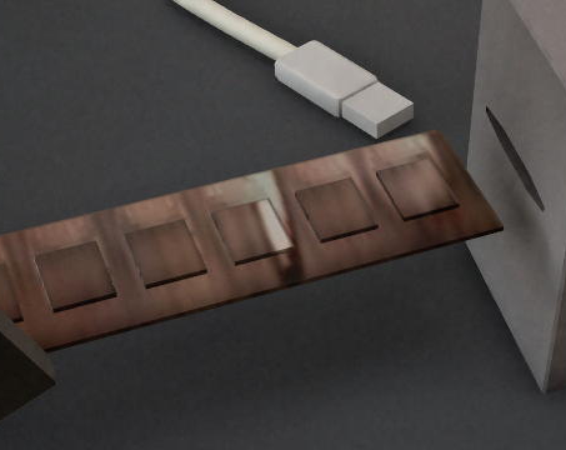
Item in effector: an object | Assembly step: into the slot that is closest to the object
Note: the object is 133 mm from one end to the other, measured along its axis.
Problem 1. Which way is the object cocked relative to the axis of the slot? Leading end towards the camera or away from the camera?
Away
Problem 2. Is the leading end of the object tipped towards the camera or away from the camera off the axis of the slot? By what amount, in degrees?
4° away
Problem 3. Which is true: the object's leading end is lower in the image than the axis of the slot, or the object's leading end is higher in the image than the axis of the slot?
Lower
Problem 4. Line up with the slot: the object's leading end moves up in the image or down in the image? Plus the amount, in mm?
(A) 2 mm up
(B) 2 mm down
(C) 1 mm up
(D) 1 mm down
A
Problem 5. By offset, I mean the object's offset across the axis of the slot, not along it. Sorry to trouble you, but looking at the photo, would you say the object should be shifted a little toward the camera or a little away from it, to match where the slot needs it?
toward
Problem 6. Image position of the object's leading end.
[470, 177]
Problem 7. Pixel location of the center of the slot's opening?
[514, 157]
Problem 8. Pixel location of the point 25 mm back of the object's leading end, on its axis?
[345, 210]
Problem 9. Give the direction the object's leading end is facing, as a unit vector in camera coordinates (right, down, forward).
[0.92, -0.24, 0.30]
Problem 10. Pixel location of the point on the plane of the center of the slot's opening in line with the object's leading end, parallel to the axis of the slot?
[513, 168]
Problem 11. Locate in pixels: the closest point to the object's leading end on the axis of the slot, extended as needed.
[471, 166]
